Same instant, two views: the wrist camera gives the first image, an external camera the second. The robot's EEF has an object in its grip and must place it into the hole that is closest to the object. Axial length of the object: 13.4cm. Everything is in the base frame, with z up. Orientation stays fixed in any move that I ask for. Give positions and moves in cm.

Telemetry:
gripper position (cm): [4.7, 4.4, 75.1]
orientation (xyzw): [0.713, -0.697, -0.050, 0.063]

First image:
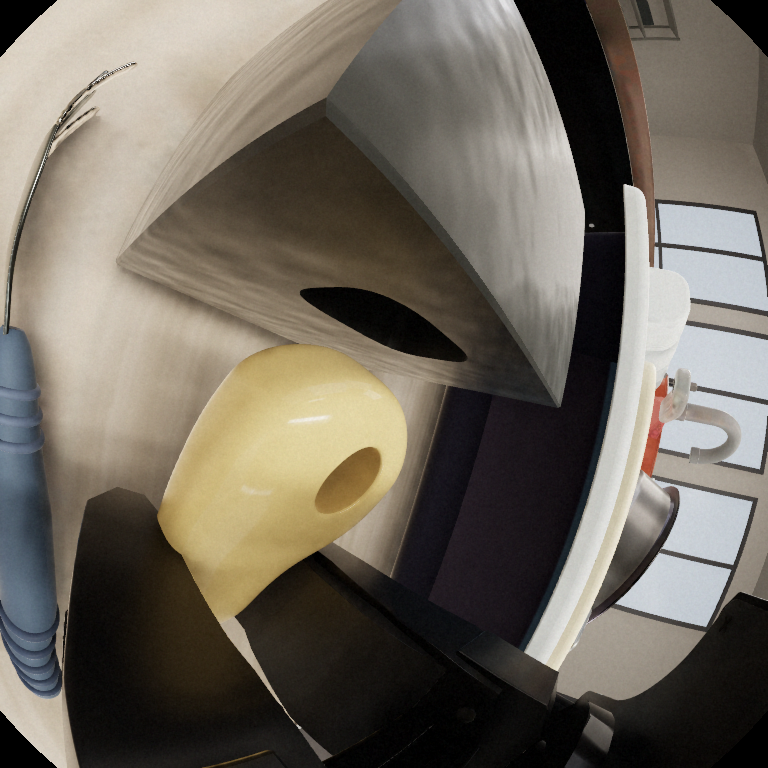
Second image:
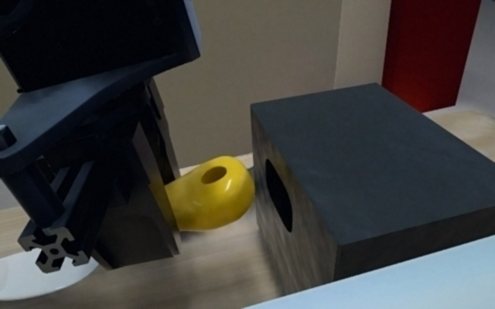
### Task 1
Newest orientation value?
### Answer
[0.713, -0.697, -0.050, 0.063]
